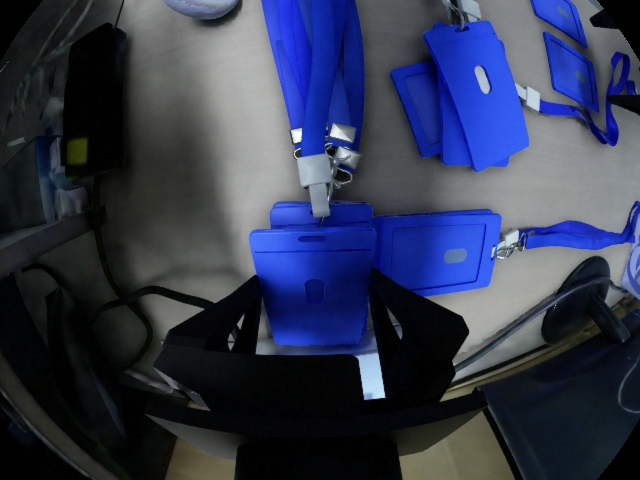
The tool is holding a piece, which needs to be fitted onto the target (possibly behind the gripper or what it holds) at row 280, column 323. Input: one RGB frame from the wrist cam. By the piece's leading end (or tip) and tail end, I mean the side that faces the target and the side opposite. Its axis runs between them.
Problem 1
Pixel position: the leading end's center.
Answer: x=315, y=297
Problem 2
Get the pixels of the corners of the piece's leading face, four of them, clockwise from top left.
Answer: x=248, y=229, x=376, y=226, x=358, y=339, x=275, y=340
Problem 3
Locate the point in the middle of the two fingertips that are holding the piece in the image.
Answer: x=314, y=279
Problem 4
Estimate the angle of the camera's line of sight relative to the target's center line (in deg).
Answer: 28°
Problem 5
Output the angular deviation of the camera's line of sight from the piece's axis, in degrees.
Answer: 48°
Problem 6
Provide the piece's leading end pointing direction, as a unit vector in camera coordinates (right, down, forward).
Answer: [-0.01, -0.58, 0.82]
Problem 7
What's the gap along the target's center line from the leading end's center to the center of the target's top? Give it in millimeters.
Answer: 19.0 mm
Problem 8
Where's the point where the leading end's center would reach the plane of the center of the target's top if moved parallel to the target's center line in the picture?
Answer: x=314, y=283
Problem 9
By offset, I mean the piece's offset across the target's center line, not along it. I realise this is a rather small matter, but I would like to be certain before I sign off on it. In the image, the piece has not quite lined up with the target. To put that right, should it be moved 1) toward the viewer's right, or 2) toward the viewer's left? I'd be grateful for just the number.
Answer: 1
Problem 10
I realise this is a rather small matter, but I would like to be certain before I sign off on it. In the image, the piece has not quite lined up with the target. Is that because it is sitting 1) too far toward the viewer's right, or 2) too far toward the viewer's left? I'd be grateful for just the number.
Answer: 2
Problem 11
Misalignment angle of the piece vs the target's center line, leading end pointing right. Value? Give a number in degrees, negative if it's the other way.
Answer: 1
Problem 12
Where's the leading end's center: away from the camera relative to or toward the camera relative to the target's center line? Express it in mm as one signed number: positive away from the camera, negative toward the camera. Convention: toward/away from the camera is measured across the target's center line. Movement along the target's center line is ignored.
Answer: 2.5
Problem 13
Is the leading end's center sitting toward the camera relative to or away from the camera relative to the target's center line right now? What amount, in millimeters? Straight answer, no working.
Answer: Away, 2.5 mm
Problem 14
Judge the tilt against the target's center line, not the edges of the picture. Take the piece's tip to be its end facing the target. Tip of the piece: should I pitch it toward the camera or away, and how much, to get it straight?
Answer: Away, 17°
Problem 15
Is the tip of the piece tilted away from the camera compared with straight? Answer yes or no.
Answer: no
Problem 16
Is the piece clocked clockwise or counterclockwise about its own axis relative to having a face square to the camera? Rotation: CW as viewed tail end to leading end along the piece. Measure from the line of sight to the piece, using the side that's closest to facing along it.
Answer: Counterclockwise
